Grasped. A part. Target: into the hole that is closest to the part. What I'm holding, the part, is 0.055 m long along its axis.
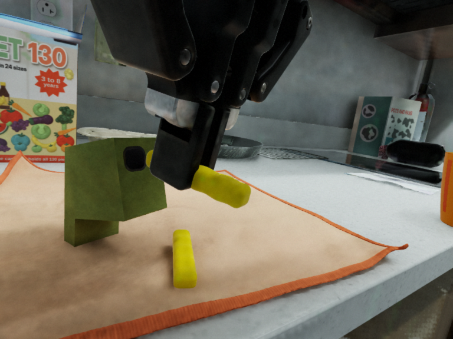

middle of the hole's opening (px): (135,158)
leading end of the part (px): (152,156)
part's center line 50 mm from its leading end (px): (236,193)
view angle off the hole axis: 40 deg
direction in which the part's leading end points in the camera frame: [-0.82, -0.33, 0.47]
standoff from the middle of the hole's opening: 12.8 mm
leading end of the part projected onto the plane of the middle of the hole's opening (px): (135,158)
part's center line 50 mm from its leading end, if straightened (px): (239,145)
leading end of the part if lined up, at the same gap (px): (152,156)

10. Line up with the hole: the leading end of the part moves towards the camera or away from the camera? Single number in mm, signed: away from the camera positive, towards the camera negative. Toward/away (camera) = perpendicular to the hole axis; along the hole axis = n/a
0.2

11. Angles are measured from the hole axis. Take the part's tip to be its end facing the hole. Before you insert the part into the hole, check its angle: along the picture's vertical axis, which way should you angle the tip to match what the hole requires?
Down

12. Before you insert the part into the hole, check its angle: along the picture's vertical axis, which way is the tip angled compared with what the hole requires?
Up
